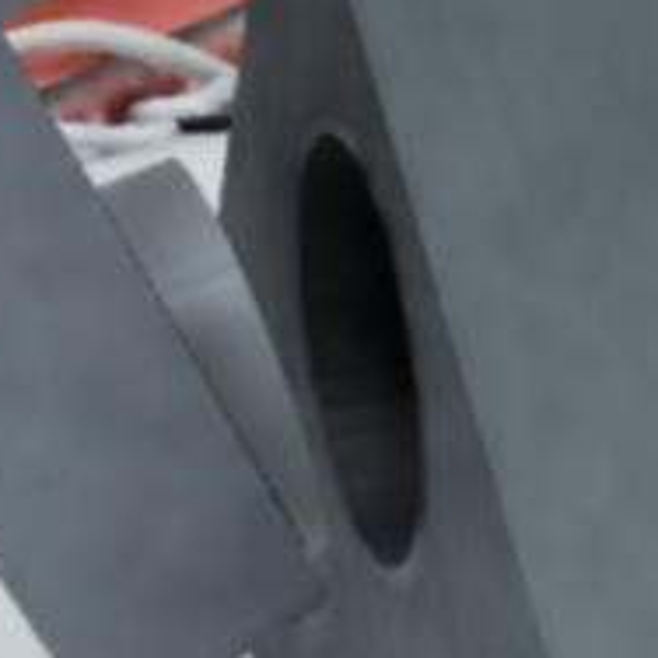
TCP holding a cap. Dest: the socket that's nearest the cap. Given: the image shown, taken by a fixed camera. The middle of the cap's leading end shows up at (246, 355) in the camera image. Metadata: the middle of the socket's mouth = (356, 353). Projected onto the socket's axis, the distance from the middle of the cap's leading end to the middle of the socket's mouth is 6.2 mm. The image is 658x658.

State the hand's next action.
Swing the cap's back end 12° up in the image and 4° toward the camera, pivoting on its leading end. Shift the cap 0.9 mm down in the image and 3.1 mm toward the camera. Then push it straight in.
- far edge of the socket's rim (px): (310, 359)
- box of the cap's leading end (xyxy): [169, 157, 328, 549]
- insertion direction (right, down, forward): [0.97, -0.17, 0.17]
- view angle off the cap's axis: 83°
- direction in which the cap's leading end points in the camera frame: [0.93, -0.37, 0.08]
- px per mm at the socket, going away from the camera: 3.7
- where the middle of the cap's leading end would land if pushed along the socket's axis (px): (342, 340)
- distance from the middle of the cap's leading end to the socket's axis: 3.3 mm
